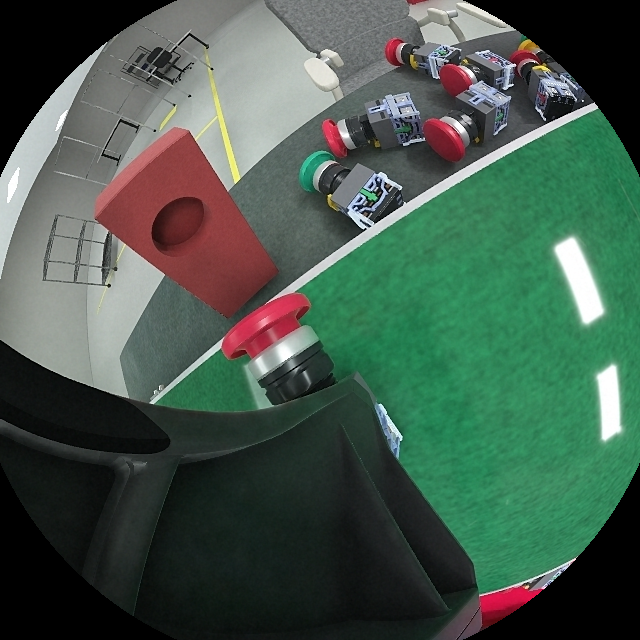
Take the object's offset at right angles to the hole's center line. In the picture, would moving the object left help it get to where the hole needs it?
Yes

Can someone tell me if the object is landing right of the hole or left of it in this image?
It's landing right of it.

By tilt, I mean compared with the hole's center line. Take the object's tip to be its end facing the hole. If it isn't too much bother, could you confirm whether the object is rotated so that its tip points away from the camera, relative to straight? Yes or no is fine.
No

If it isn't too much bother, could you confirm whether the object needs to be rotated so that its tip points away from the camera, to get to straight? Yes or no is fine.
Yes

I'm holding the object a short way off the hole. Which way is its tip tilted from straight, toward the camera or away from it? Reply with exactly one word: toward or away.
toward

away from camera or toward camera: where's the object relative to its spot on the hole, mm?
away from camera, 2 mm

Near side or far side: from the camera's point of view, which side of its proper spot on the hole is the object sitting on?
Far side

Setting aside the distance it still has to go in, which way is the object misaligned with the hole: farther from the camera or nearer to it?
Farther
